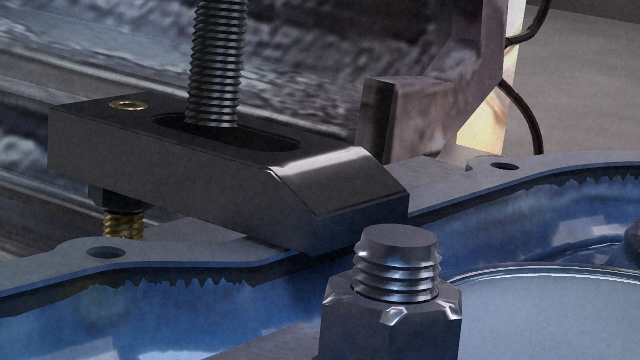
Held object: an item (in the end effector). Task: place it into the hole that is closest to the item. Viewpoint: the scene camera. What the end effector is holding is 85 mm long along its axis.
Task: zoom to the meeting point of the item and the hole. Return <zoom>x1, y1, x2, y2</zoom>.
<zoom>80, 0, 400, 320</zoom>
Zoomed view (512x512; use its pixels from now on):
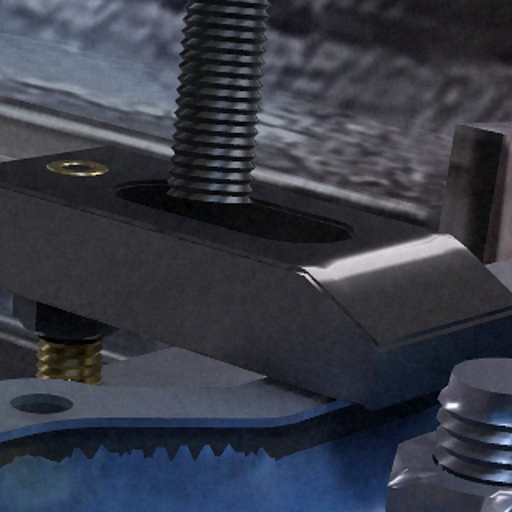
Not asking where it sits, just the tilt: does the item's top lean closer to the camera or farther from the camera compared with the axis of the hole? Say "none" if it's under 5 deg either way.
Farther
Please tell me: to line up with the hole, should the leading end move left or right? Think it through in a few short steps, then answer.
Leading end at [209, 197], hole at [229, 210]
Gap along the axis ≈ 2.0 mm
Pushed straight in, it lands at [208, 209]
Its miss has a component of 20.5 px left
Scale that way ≈ 5.79 px/mm
Offset = 20.5 / 5.79 = 3.5 mm
Answer: Right
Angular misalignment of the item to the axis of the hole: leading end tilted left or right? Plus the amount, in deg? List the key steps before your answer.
Leading end at [209, 197]
30 mm back along its center line: [225, 23]
If it were straight, that would be at [219, 25]
The difference has a component of 5.3 px right
At about 5.89 px/mm, that's 5.3 / 5.89 = 0.9 mm
Its top leans asin(0.9 / 30) = 2° that way, so its leading end points left
Answer: Left, 2 deg
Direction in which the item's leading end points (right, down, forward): [-0.10, 0.99, 0.12]
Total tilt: 9 deg
